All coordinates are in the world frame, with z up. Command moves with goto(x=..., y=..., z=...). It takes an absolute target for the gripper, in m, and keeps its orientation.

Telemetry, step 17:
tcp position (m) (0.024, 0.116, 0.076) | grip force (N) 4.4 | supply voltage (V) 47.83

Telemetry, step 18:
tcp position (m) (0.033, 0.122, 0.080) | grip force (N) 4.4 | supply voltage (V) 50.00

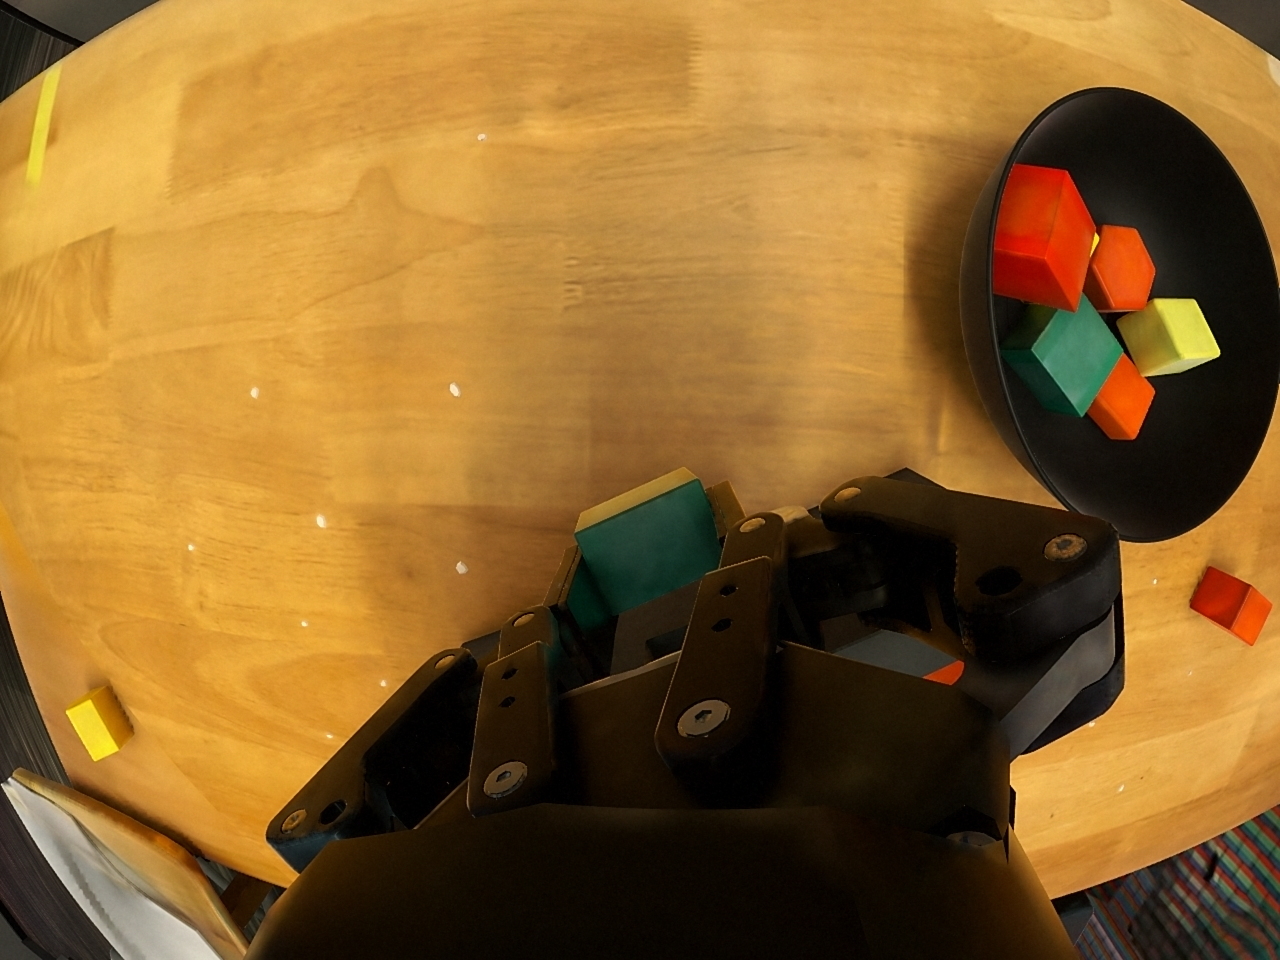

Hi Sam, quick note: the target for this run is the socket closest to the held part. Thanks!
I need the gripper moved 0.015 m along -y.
goto(x=0.033, y=0.107, z=0.080)

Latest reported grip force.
4.4 N
